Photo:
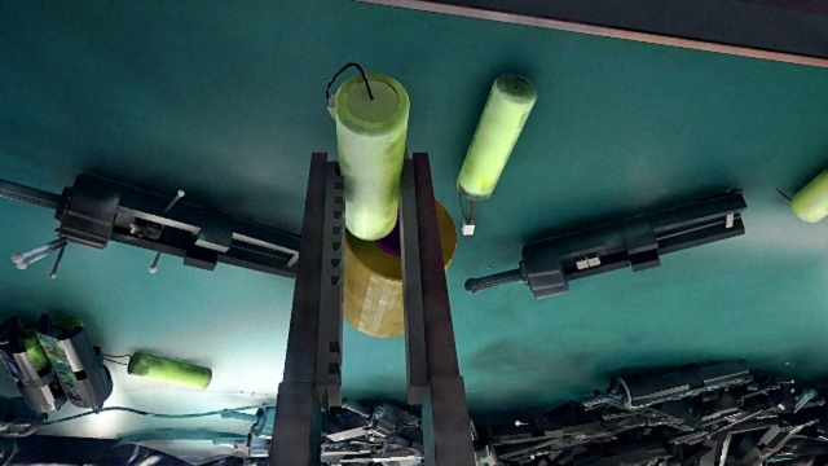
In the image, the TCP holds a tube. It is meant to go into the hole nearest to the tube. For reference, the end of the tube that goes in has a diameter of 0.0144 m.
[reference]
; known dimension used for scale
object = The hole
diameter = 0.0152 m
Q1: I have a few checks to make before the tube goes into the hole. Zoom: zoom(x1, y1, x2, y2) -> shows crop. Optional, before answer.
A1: zoom(220, 10, 490, 280)
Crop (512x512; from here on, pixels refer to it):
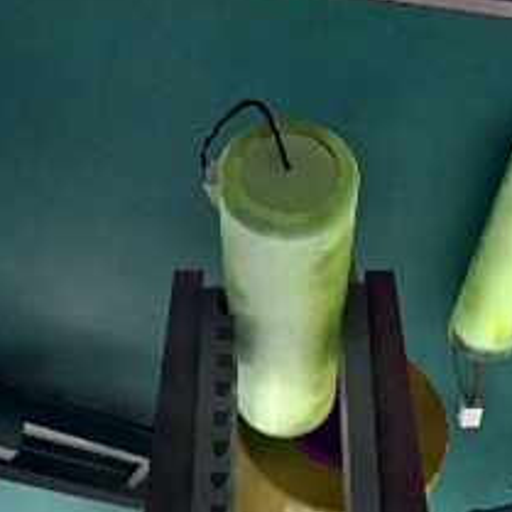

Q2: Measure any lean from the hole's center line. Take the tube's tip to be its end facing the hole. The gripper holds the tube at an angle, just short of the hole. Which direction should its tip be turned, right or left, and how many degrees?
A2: Left, 4 degrees

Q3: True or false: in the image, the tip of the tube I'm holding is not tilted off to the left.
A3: True

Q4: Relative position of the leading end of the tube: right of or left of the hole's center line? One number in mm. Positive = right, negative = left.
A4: -9.4

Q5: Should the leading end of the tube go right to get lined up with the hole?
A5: Yes

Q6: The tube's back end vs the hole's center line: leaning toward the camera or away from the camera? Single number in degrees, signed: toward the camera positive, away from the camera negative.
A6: 10

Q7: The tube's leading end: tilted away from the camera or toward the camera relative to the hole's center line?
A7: Away

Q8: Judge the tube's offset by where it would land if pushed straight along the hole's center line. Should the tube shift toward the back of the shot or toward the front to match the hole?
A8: Toward the back

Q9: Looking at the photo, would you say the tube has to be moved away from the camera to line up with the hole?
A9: Yes
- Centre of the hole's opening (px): (344, 418)
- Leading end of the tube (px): (284, 395)
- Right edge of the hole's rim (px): (393, 430)
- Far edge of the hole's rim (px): (353, 378)
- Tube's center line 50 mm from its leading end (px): (288, 180)
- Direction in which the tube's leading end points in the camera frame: [-0.08, 0.42, 0.91]
